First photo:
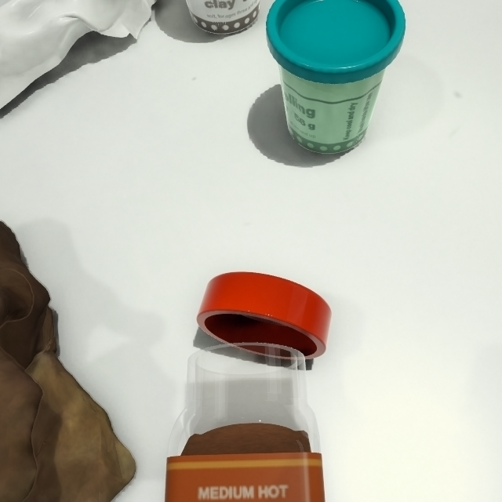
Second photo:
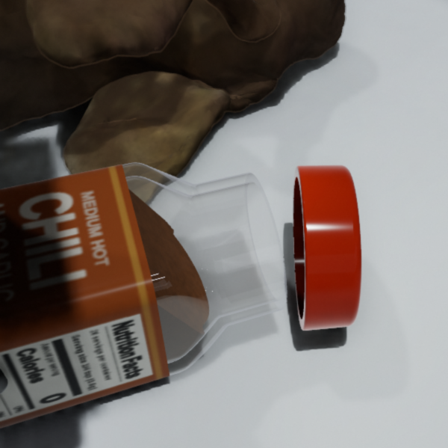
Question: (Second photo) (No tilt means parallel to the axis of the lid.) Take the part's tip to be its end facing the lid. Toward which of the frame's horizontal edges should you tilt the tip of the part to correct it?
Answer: Toward the bottom edge

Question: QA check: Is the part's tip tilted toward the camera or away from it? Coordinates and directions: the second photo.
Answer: The tip is tilted 10° away from the camera.

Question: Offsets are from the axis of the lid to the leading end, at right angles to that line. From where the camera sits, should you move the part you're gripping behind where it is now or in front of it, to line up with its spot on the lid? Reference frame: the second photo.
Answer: In front

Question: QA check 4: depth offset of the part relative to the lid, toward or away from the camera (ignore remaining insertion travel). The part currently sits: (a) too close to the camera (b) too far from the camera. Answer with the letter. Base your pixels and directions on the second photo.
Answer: b

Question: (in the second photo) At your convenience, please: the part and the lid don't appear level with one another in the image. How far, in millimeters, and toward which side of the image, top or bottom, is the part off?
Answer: Toward the top, 2.2 mm
